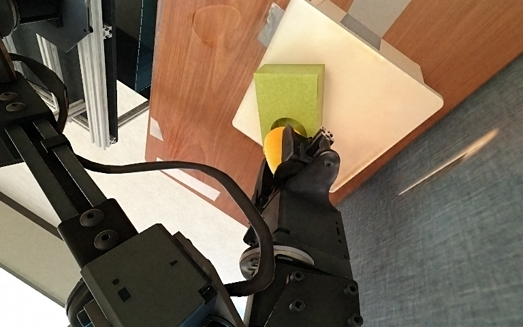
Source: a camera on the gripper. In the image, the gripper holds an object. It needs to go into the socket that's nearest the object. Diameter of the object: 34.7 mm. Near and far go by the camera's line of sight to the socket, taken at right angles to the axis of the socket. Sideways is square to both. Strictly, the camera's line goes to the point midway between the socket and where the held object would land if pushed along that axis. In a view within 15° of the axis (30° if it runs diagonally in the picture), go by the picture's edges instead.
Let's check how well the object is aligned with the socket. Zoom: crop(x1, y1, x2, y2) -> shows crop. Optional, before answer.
crop(240, 80, 340, 180)
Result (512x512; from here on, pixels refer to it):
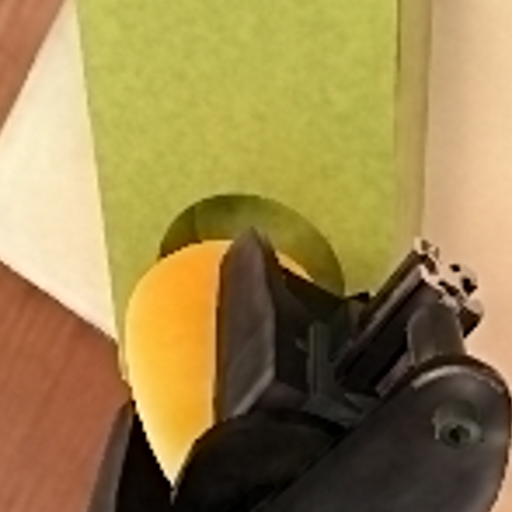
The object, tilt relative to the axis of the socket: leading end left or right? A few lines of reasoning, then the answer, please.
Leading end at (225, 325)
10 mm back along its center line: (225, 358)
If it were straight, that would be at (207, 356)
The difference has a component of 16.4 px right
At about 5.95 px/mm, that's 16.4 / 5.95 = 2.8 mm
Its rear end leans asin(2.8 / 10) = 16° that way, so its leading end points left
So: left
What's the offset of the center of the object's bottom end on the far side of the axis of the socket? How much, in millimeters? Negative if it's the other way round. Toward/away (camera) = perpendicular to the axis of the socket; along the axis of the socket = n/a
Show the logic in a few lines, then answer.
Leading end at (225, 325), socket at (249, 281)
Gap along the axis ≈ 15.2 mm
Pushed straight in, it lands at (252, 280)
Its miss has a component of 2.3 px closer to the camera
Scale that way ≈ 4.49 px/mm
Offset = 2.3 / 4.49 = 0.5 mm
So: -0.5
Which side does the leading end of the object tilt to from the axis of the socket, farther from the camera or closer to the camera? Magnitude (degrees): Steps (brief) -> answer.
Leading end at (225, 325)
10 mm back along its center line: (225, 358)
If it were straight, that would be at (207, 356)
The difference has a component of 6.2 px closer to the camera
At about 4.61 px/mm, that's 6.2 / 4.61 = 1.3 mm
Its rear end leans asin(1.3 / 10) = 7° that way, so its leading end points farther from the camera
So: farther, 7 deg
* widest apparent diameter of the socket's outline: 195 px
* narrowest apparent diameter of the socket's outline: 158 px
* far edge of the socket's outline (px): (210, 346)
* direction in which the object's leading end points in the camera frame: [0.08, -0.62, 0.78]
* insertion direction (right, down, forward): [0.38, -0.59, 0.71]
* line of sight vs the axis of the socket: 36 deg
